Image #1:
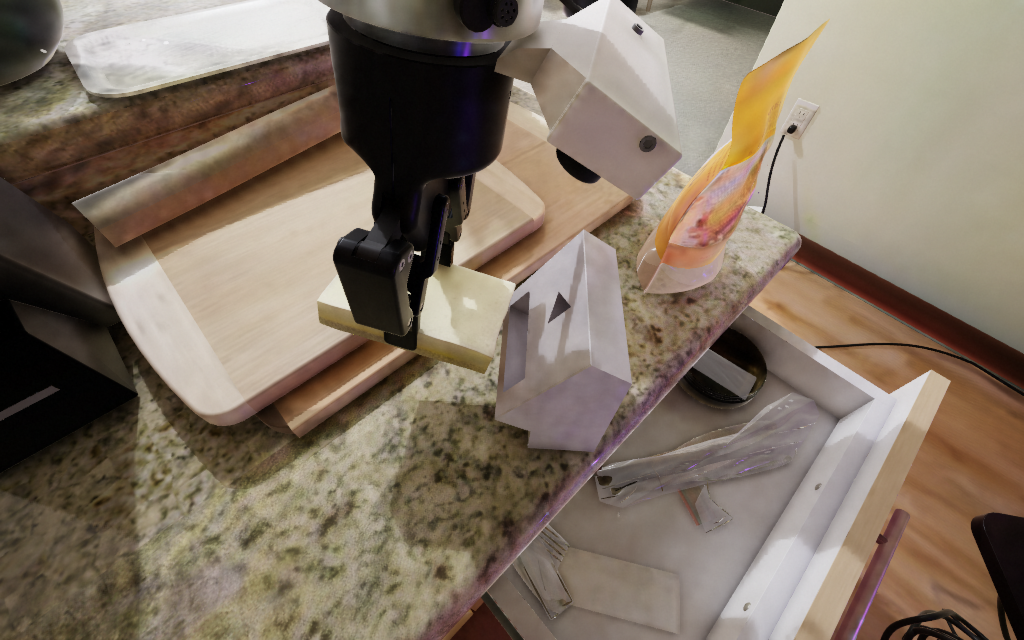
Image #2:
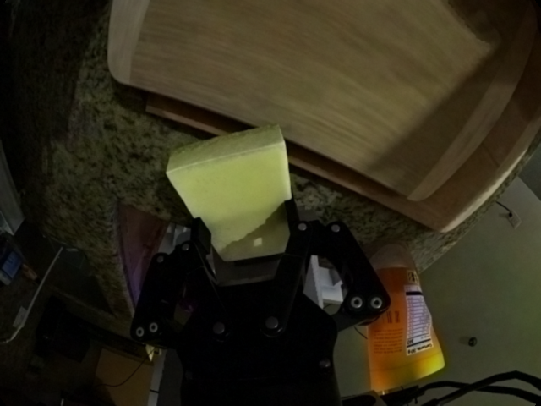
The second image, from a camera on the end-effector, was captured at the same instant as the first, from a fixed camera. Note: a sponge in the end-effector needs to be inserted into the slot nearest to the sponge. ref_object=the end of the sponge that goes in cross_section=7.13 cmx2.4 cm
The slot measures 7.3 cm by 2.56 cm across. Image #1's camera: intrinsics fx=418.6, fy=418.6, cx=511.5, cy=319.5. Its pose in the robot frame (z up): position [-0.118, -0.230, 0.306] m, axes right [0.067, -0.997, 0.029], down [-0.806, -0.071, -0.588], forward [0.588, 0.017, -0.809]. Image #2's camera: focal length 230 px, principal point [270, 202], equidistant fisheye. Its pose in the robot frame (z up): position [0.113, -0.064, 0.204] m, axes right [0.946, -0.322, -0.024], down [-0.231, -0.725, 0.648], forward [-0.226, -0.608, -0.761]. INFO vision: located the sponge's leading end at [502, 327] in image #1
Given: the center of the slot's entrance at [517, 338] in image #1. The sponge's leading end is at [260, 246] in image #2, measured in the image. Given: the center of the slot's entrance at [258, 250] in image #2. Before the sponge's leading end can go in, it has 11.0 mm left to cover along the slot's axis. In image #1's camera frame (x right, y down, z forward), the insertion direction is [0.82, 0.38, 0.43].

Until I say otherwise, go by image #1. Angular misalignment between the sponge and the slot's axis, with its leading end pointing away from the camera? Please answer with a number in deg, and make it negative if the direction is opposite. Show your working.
If it were straight, the sponge would be seen about 65° from end-on
It's seen about 90° from end-on
Its back end leans 90 - 65 = 25° further from the camera, so its leading end points nearer to the camera
=> -25

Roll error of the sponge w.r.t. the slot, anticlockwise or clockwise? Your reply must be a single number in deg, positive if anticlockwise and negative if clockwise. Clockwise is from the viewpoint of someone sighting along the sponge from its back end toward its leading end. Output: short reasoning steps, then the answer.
Across its leading end, its midline runs from [490, 366] to [513, 293]
Matched to the slot, that would run from [489, 368] to [513, 291]
So it's rolled about 3° anticlockwise
=> +3

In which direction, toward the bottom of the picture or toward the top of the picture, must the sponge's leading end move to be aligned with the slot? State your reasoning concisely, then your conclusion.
Leading end at [502, 327], slot at [517, 338]
Gap along the axis ≈ 11.0 mm
Pushed straight in, it lands at [515, 333]
Its miss has a component of 4.7 px toward the top of the picture
Scale that way ≈ 1.44 px/mm
Offset = 4.7 / 1.44 = 3.3 mm
=> Down

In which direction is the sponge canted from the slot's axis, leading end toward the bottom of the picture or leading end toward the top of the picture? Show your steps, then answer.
Leading end at [502, 327]
50 mm back along its center line: [433, 305]
If it were straight, that would be at [437, 297]
The difference has a component of 8.5 px toward the bottom of the picture
At about 1.51 px/mm, that's 8.5 / 1.51 = 5.6 mm
Its back end leans asin(5.6 / 50) = 6° that way, so its leading end points toward the top of the picture
=> Up

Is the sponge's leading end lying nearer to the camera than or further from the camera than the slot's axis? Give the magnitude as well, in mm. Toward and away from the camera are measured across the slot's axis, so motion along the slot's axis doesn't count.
Further, 5.2 mm

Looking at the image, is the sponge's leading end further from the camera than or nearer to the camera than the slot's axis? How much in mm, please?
Further, 5.2 mm
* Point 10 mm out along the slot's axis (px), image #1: [505, 333]
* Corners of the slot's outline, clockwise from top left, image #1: [509, 306], [530, 289], [525, 378], [502, 392]
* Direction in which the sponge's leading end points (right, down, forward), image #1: [0.95, 0.30, 0.02]
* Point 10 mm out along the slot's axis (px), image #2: [255, 249]
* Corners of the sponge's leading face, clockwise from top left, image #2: [224, 242], [294, 229], [299, 249], [224, 263]
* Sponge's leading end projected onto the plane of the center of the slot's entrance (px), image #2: [263, 247]

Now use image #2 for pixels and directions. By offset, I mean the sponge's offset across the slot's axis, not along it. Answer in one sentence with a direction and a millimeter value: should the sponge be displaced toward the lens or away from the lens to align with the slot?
It should be displaced 4.6 mm away from the lens.
